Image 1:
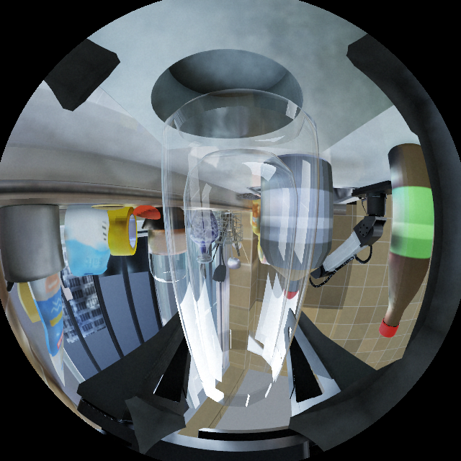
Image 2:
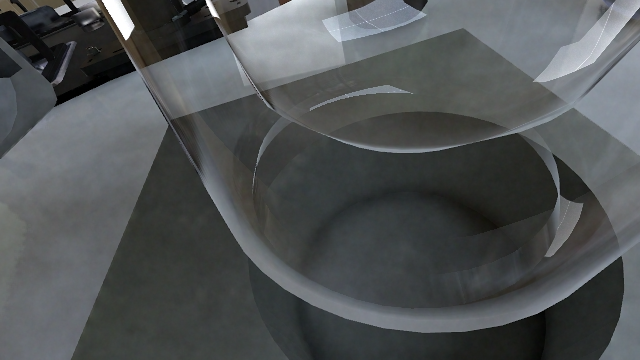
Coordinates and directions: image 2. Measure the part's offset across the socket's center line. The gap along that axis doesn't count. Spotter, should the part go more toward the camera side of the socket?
Yes

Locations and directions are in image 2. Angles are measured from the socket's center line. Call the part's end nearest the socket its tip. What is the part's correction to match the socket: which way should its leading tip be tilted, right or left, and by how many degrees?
Right, 8 degrees

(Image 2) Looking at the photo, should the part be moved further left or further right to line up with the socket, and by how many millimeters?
Further right, 1 mm

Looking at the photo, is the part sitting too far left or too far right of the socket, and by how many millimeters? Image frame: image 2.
Too far left, 1 mm

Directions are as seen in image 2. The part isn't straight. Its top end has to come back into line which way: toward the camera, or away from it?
toward

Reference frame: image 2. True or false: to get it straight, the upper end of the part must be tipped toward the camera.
True

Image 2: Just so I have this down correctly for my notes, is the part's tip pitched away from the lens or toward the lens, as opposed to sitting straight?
Toward
